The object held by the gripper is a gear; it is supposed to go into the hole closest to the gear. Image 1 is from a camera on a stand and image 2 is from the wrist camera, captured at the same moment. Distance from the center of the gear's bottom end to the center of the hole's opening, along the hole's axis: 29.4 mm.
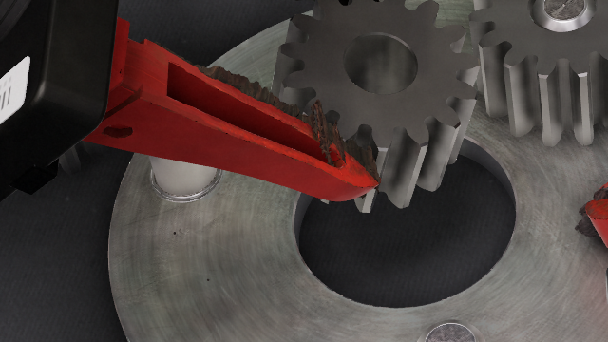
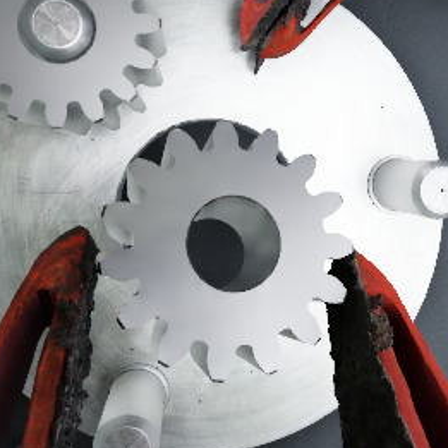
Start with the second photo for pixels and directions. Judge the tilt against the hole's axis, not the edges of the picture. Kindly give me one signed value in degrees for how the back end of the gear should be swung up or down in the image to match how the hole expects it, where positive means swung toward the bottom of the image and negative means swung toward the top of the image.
+15°
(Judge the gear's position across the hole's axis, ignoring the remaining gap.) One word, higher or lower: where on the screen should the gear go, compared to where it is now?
higher
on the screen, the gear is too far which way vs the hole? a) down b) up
a
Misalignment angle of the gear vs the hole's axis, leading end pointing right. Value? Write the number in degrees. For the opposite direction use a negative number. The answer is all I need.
-7
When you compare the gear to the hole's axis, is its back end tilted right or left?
Right
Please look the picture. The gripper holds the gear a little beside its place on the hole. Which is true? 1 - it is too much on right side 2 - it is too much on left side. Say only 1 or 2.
2
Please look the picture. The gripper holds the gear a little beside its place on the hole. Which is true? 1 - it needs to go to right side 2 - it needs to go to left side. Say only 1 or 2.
1
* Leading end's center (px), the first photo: x=362, y=130
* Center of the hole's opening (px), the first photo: x=404, y=213
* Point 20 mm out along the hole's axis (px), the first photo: x=394, y=159
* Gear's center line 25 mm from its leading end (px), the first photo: x=380, y=64
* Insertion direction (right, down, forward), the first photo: [0.15, 0.61, 0.78]
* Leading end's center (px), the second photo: x=209, y=253
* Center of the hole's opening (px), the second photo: x=211, y=212
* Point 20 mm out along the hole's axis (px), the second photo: x=215, y=221
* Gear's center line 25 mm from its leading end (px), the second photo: x=234, y=242
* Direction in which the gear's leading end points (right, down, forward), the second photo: [-0.26, 0.22, 0.94]
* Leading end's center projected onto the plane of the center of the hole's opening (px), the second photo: x=204, y=232
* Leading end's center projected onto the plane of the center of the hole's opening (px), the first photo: x=378, y=210
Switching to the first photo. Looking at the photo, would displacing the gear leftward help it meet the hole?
No
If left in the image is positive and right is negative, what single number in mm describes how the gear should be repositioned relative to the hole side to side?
-6 mm
